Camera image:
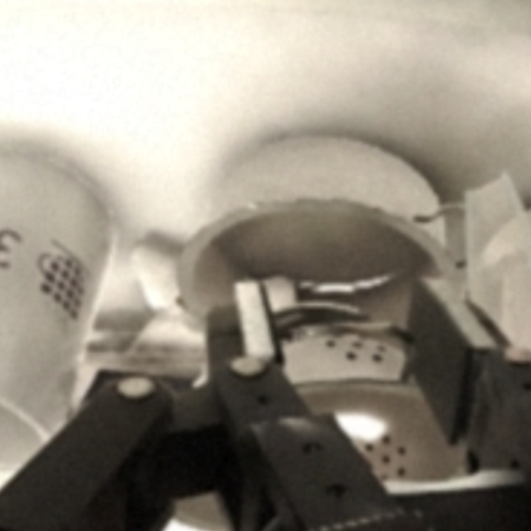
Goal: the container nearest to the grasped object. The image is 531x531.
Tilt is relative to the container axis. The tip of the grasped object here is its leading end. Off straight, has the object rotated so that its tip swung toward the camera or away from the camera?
Away from the camera
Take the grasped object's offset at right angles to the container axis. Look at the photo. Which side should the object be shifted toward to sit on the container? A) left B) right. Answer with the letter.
B
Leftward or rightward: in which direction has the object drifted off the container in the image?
Leftward
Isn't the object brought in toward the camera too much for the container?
Yes
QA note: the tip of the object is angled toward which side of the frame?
Left
